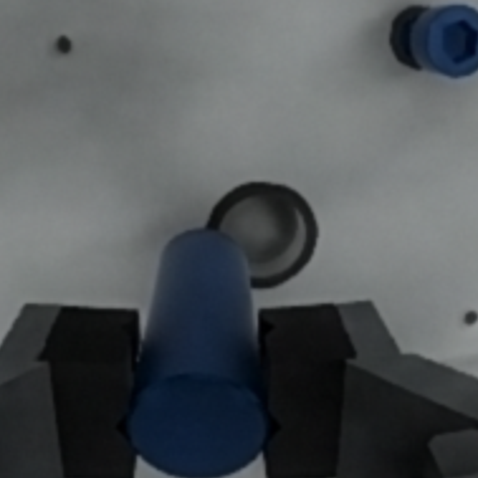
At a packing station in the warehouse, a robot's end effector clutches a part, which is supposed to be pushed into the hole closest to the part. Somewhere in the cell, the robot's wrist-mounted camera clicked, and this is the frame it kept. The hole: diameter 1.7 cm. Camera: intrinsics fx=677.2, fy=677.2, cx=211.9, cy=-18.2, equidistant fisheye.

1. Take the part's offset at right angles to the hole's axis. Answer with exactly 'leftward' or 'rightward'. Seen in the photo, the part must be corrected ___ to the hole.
rightward

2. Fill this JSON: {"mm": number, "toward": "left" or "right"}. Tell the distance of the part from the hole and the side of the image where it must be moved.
{"mm": 12.2, "toward": "right"}

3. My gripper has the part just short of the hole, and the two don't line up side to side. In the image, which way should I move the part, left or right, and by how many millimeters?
Right, 12.2 mm

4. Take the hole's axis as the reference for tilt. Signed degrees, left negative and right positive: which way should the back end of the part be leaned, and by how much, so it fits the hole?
+4°

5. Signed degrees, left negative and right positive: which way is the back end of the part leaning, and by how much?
-4°

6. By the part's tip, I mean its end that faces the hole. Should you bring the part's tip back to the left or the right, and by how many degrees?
The left, 4°
